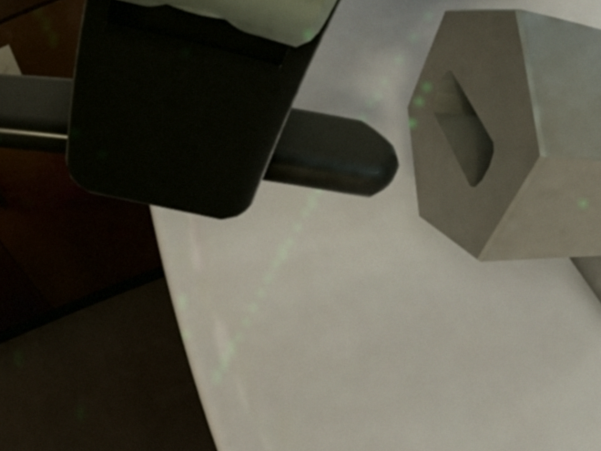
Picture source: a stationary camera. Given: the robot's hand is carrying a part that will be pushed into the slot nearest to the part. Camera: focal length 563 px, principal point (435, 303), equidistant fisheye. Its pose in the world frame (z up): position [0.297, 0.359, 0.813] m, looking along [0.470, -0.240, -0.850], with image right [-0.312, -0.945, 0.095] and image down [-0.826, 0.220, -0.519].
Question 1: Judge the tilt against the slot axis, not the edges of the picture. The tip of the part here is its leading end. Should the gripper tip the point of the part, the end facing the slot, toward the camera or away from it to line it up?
Away from it

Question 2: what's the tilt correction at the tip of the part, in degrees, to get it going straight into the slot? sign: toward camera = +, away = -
-5.6°

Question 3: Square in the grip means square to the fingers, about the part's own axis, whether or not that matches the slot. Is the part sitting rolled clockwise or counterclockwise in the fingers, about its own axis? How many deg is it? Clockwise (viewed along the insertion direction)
counterclockwise, 8.7 deg

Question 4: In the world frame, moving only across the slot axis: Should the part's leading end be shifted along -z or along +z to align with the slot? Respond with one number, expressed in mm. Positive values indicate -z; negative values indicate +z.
0.2

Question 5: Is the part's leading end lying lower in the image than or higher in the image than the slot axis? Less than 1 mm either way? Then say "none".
lower

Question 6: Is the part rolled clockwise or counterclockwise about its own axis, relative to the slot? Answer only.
counterclockwise

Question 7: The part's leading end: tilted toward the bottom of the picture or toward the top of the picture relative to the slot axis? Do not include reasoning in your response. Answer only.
down

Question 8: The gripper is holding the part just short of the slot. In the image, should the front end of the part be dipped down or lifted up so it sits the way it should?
up
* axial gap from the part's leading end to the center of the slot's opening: 13.4 mm
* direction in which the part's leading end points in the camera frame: [0.91, 0.10, 0.40]
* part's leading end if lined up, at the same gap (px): (378, 121)
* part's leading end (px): (396, 162)

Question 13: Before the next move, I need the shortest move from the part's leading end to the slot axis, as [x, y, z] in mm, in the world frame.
[9.1, 0.1, -0.2]
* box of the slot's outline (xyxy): [433, 72, 493, 186]

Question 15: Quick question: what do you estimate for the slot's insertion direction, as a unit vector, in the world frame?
[0.00, -0.97, -0.25]
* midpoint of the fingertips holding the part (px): (166, 137)
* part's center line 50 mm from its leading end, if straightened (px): (6, 178)

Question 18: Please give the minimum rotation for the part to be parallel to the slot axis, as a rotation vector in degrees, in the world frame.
[-4, -3, 10]
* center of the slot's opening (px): (460, 125)
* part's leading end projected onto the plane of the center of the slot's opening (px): (482, 165)

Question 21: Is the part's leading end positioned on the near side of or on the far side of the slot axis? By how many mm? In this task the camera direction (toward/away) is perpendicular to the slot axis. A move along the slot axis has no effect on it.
near side, 7.1 mm
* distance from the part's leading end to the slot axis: 9.1 mm
